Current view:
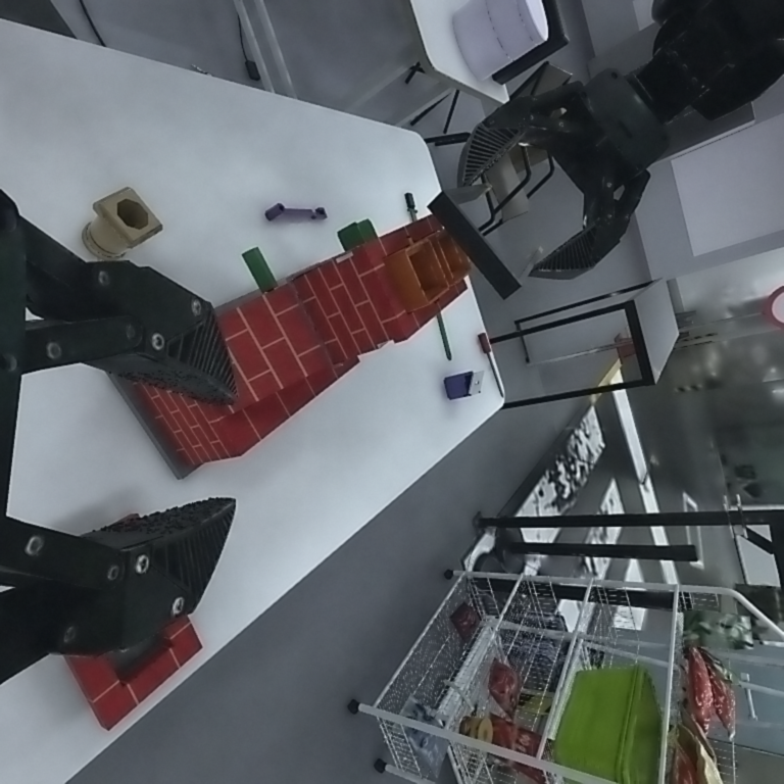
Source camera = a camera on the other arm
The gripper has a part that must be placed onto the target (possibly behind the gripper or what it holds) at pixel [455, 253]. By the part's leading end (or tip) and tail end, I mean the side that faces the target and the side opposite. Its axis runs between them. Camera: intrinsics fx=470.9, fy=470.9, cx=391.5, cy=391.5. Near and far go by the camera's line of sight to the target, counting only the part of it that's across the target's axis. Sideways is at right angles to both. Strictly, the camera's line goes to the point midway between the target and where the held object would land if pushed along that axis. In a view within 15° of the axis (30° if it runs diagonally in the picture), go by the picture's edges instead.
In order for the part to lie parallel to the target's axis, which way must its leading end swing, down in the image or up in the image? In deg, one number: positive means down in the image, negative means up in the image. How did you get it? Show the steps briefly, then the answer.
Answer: Leading end at [488, 238]
10 mm back along its center line: [498, 229]
If it were straight, that would be at [500, 233]
The difference has a component of 4.4 px up in the image
At about 1.36 px/mm, that's 4.4 / 1.36 = 3.2 mm
Its tail end leans asin(3.2 / 10) = 19° that way, so its leading end points down in the image
Final answer: -19
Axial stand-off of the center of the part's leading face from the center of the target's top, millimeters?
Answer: 30.5 mm
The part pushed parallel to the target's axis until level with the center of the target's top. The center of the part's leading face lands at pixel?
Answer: [454, 252]
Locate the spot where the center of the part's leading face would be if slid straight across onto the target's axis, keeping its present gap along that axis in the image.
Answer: [489, 238]
